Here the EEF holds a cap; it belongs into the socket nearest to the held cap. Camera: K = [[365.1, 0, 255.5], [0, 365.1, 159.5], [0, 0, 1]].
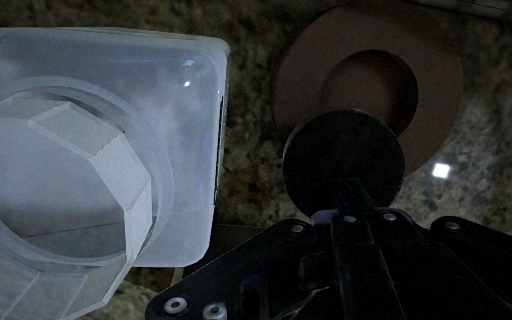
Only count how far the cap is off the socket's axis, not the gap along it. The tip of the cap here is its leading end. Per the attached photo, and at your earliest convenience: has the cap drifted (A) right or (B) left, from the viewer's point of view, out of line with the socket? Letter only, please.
B
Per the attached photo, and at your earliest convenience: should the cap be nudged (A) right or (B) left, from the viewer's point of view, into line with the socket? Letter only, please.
A
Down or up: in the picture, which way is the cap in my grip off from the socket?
down
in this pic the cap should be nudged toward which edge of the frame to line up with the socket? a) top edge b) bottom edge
a
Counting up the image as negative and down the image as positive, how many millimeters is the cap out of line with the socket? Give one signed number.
+25.0 mm
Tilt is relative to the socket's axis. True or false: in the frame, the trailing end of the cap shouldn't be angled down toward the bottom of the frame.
False
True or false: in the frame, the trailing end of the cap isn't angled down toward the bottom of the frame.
True
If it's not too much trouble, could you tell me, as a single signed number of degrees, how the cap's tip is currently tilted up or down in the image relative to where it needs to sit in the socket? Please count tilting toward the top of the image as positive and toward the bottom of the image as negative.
-6°
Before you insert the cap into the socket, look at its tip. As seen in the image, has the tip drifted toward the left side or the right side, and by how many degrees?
The right side, 6 degrees
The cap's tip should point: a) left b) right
a
